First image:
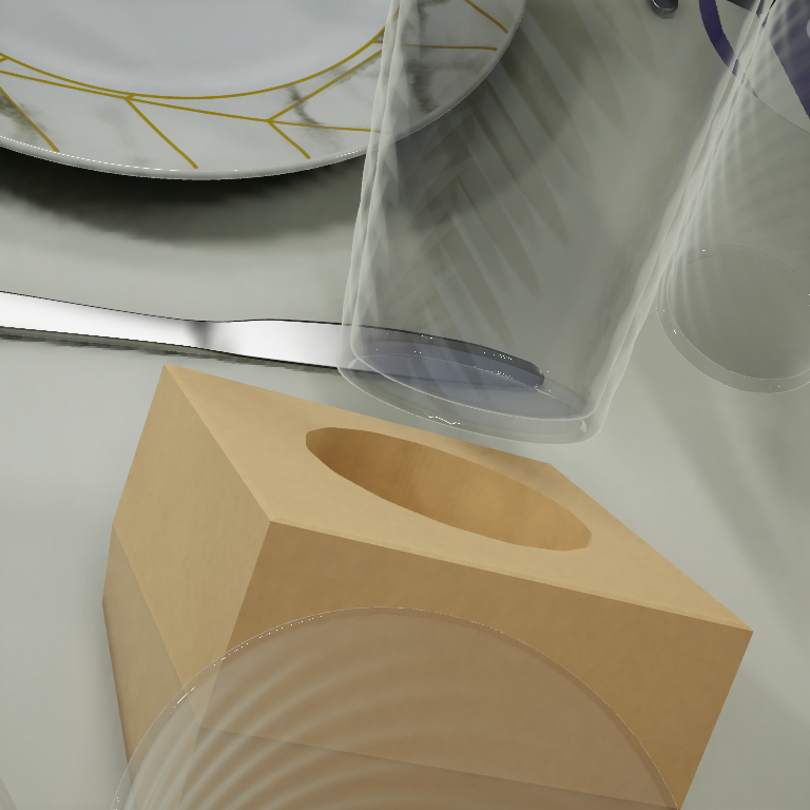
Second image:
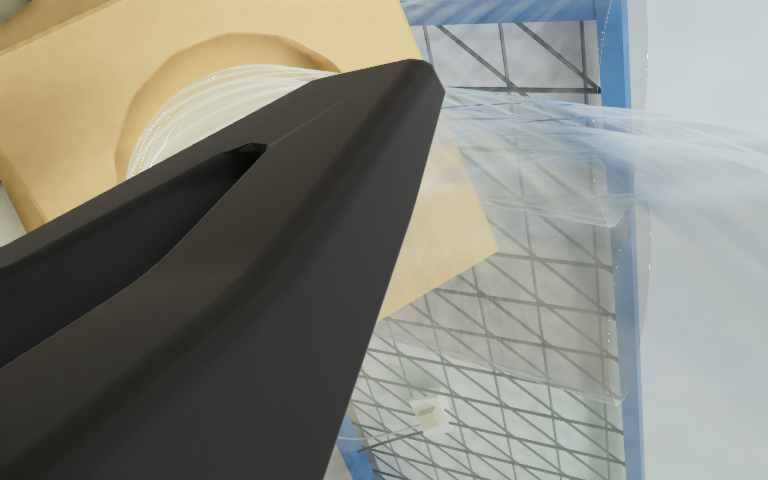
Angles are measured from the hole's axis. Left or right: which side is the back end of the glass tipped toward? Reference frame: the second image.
Right
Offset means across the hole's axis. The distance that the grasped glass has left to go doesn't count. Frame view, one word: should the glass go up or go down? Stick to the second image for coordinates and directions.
up
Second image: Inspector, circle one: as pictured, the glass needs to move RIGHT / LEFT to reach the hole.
Right
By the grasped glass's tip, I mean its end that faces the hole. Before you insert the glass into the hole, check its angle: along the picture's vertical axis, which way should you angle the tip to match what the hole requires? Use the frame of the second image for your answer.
Down
